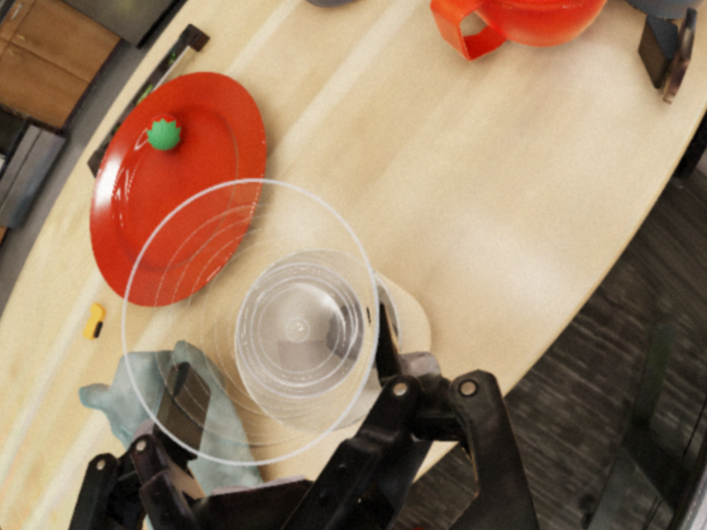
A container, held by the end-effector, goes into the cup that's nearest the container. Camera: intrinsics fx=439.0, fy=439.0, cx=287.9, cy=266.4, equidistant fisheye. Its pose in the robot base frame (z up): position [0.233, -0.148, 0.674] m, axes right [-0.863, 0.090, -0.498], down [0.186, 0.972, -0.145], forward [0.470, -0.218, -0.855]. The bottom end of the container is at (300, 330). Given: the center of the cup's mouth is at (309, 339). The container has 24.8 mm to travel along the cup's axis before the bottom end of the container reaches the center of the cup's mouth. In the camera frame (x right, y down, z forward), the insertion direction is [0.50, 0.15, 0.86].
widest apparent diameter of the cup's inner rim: 180 px
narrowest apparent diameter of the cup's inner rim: 161 px
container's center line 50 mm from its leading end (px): (252, 322)
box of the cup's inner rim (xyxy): [236, 250, 398, 429]
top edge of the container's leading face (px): (302, 266)
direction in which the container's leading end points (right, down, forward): [0.37, 0.19, 0.91]
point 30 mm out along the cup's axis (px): (280, 339)
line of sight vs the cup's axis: 27°
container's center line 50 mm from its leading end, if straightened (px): (235, 327)
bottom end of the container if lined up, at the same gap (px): (285, 339)
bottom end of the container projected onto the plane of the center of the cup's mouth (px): (323, 331)
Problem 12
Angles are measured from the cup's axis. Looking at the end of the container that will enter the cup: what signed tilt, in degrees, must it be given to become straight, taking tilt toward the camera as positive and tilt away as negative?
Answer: 8°
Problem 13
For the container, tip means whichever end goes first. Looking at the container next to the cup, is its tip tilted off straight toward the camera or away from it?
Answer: Its tip is tilted off away from the camera.
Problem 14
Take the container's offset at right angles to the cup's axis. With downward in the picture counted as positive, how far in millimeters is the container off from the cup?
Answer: -4 mm
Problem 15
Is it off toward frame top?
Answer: Yes
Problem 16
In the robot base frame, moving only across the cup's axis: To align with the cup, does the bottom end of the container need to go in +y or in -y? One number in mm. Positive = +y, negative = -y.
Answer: 3
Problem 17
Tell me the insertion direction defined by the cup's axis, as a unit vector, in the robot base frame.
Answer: [0.00, 0.00, -1.00]
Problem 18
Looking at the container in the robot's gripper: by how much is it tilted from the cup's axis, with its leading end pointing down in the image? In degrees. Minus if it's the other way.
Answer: 2
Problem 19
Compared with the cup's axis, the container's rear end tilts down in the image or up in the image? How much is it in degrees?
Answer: up, 2°
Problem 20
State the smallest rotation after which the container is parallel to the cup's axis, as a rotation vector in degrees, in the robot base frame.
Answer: [-1, 9, 0]
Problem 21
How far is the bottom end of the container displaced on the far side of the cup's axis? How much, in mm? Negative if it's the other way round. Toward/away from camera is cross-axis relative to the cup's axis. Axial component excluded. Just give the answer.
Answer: -8
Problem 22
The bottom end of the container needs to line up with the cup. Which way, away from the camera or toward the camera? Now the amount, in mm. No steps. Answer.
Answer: away, 8 mm
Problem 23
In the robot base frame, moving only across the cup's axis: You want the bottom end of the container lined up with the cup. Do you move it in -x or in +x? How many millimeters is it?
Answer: +x, 8 mm
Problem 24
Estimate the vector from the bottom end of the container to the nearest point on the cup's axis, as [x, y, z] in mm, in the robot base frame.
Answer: [8.1, 3.3, 0.0]
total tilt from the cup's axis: 9°
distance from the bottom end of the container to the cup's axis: 9 mm
